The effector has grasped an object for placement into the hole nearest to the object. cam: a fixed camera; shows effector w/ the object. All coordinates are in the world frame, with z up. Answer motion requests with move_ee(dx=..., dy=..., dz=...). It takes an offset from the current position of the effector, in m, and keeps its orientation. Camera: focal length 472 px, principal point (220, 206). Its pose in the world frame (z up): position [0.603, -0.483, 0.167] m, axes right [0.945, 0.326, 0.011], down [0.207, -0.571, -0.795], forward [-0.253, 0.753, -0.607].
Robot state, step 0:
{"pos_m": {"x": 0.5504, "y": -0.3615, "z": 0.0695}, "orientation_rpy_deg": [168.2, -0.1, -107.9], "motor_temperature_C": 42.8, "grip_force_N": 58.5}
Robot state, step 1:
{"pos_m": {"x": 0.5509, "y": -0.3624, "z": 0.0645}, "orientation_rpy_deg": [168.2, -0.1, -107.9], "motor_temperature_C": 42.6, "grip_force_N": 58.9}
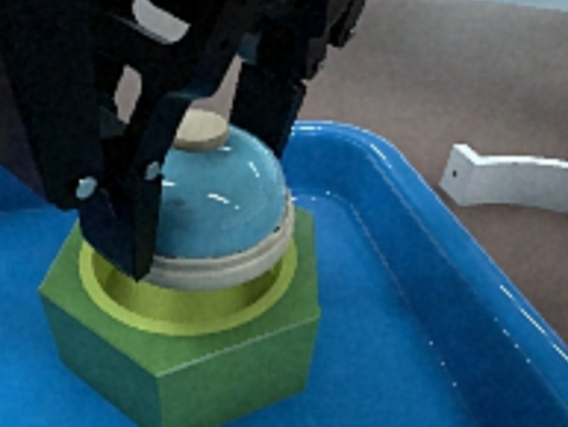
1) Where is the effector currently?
{"x": 0.5509, "y": -0.3624, "z": 0.0645}

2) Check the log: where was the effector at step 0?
{"x": 0.5504, "y": -0.3615, "z": 0.0695}

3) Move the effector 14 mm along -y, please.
move_ee(dx=0.0000, dy=-0.0140, dz=0.0000)
